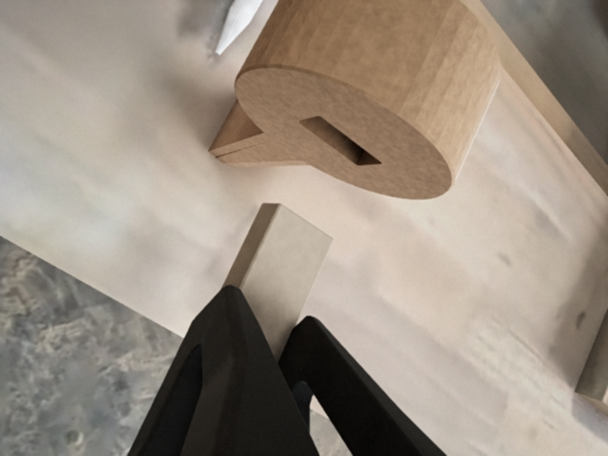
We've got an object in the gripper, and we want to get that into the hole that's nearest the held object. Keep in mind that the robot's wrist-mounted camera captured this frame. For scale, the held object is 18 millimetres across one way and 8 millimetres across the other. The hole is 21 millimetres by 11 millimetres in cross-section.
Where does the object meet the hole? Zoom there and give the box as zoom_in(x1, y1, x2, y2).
zoom_in(180, 70, 480, 370)
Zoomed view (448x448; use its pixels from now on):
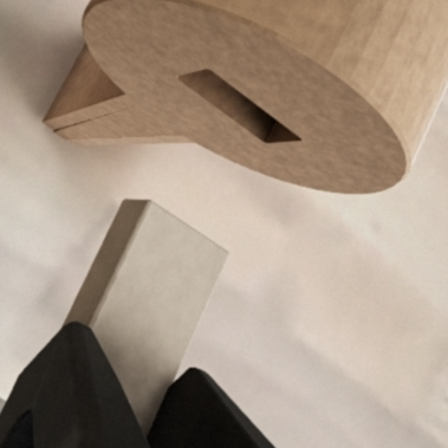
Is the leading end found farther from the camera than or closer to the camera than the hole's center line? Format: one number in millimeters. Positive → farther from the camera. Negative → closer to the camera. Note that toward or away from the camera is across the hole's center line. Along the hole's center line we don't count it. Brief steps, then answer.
Leading end at (177, 225), hole at (238, 108)
Gap along the axis ≈ 22.0 mm
Pushed straight in, it lands at (236, 108)
Its miss has a component of 0.7 px farther from the camera
Scale that way ≈ 2.15 px/mm
Offset = 0.7 / 2.15 = 0.3 mm
Answer: 0.3
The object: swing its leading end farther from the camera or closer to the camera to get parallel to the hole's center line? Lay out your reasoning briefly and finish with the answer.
If it were straight, the object would be seen about 79° from end-on
It's seen about 76° from end-on
Its rear end leans 79 - 76 = 3° closer to the camera, so its leading end points farther from the camera
Answer: Closer
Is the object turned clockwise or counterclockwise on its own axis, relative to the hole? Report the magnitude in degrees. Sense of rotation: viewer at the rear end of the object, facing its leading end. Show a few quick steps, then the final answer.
Across its leading end, its midline runs from (136, 197) to (216, 250)
Matched to the hole, that would run from (133, 198) to (219, 251)
So it's rolled about 6° clockwise
Answer: Clockwise, 6 deg
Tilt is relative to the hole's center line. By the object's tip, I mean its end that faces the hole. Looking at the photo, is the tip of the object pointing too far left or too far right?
It's pointing too far left.
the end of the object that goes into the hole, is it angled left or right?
left
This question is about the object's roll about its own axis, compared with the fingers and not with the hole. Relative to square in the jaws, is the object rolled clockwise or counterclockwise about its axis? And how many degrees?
Clockwise, 7 deg
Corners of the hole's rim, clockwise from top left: (174, 76), (208, 68), (303, 140), (265, 143)
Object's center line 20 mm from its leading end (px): (125, 340)
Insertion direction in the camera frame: [0.44, -0.88, 0.18]
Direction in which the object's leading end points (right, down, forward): [0.40, -0.89, 0.23]
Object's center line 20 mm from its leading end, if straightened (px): (121, 338)
